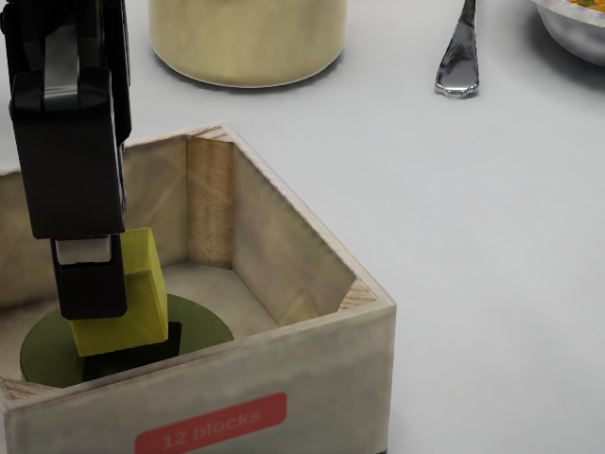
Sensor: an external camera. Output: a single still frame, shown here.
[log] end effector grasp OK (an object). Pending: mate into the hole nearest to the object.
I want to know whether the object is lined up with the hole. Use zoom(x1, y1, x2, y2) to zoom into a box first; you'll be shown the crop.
zoom(40, 230, 260, 450)
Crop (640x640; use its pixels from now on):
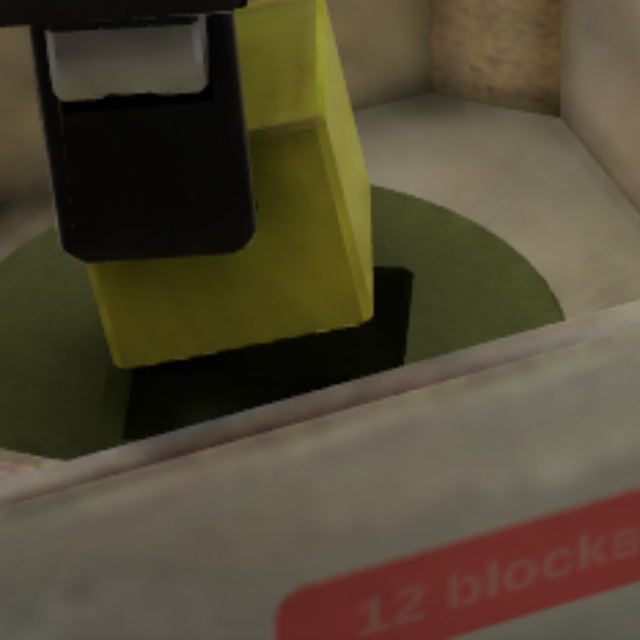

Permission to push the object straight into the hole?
No. Tilt the object's upper end 10.8° to the right and 3.8° nearer to the camera, pivoting on its bottom. Roll it 5.4° clockwise, as seen from its upper end. Then slide it straight in.

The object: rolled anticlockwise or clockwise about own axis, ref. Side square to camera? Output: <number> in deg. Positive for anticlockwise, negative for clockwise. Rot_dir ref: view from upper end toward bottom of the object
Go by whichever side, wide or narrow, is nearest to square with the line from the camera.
-8.2
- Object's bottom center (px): (246, 278)
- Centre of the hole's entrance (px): (258, 351)
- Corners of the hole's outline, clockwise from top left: (127, 260), (414, 267), (395, 446), (94, 439)
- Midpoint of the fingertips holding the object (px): (161, 165)
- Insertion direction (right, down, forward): [-0.03, 0.84, 0.54]
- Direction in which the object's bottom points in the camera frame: [0.17, 0.85, 0.50]
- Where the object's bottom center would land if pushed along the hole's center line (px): (248, 345)
